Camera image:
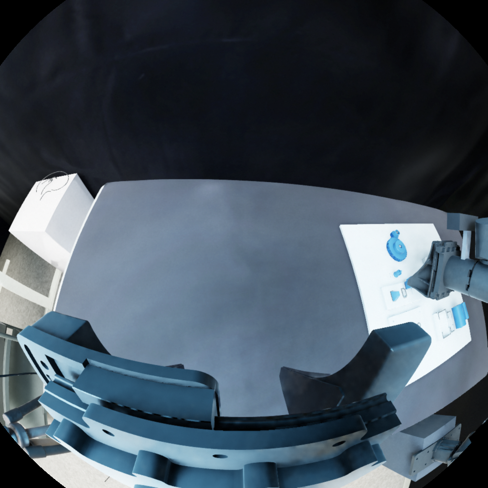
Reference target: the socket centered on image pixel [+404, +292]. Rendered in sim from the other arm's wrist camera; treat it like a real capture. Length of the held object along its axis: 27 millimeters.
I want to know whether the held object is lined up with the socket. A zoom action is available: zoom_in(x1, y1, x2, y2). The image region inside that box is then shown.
zoom_in(380, 230, 480, 330)
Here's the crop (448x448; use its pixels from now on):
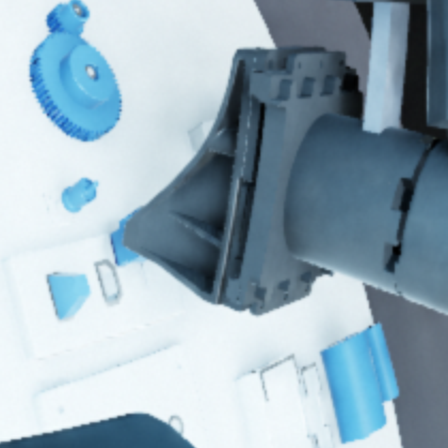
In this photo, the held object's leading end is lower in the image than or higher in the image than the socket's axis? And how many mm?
higher, 11.9 mm
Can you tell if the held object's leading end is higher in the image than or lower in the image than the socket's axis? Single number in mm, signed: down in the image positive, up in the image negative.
-11.9
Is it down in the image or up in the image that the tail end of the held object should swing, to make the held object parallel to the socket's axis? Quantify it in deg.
down, 3°
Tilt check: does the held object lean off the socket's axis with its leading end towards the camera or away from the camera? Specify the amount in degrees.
towards, 2°
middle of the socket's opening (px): (109, 282)
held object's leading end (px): (117, 250)
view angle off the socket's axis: 47°
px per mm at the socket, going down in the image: 2.0
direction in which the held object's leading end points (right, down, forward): [-0.06, 0.54, 0.84]
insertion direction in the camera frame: [-0.04, 0.49, 0.87]
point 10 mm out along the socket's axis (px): (122, 275)
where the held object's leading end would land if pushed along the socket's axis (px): (102, 259)
